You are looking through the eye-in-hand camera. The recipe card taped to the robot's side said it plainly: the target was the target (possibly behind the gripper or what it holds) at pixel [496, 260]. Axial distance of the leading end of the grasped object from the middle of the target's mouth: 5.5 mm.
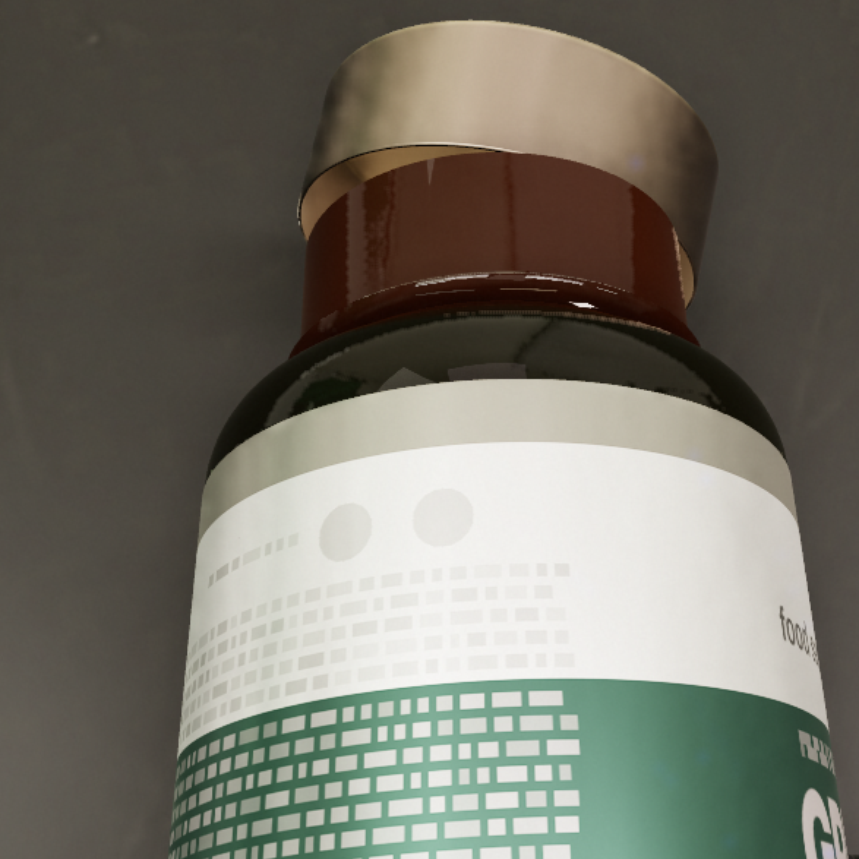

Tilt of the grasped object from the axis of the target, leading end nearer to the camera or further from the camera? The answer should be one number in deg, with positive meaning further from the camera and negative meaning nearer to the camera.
5.8
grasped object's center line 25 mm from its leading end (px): (498, 452)
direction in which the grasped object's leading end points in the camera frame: [-0.05, -0.86, 0.50]
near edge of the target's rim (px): (519, 154)
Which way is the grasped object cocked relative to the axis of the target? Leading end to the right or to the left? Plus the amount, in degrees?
11.8° left
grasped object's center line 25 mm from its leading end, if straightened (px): (451, 455)
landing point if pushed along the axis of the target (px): (502, 228)
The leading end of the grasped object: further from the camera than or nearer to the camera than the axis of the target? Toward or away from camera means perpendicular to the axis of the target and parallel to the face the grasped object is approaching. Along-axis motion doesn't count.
nearer
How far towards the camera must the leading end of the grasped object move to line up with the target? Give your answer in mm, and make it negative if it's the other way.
-8.6
